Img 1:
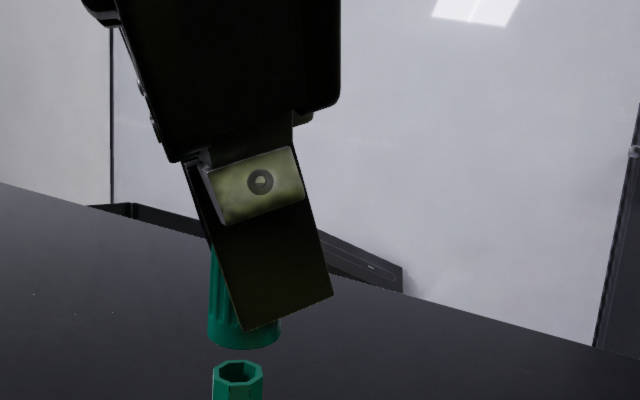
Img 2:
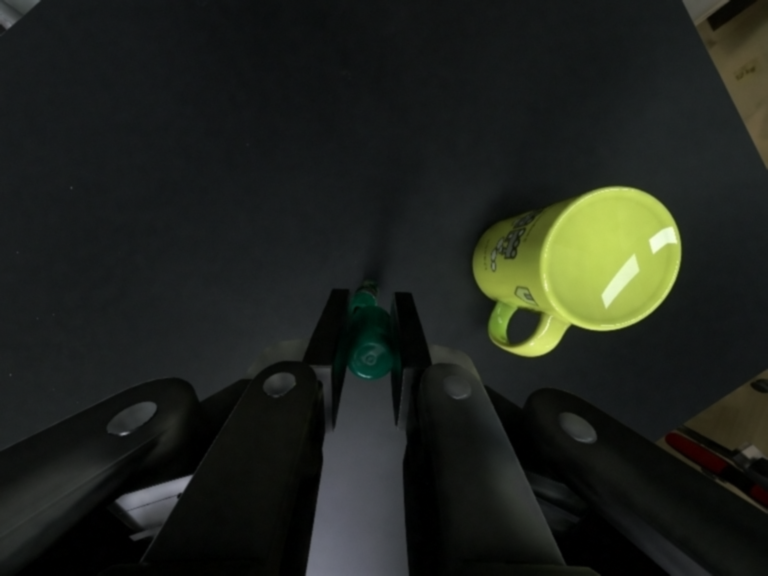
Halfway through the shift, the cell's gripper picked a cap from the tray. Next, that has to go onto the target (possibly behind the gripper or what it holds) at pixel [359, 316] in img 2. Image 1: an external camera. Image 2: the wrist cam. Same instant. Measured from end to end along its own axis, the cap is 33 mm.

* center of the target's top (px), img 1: (238, 372)
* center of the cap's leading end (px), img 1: (244, 332)
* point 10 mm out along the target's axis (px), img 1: (239, 335)
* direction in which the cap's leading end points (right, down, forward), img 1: [-0.06, 0.97, 0.24]
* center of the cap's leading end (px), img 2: (371, 324)
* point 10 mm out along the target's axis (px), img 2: (357, 321)
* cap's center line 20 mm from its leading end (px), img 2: (371, 342)
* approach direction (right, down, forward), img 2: [-0.02, -0.11, 0.99]
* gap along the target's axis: 1.4 cm
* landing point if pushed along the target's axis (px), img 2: (372, 317)
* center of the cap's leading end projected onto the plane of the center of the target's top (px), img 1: (242, 386)
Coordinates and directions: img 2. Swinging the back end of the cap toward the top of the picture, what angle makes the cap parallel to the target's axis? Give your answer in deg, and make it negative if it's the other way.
1
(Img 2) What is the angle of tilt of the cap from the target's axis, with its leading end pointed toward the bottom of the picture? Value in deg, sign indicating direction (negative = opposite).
-1
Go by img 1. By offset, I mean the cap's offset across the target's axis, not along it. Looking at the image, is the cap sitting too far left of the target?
No
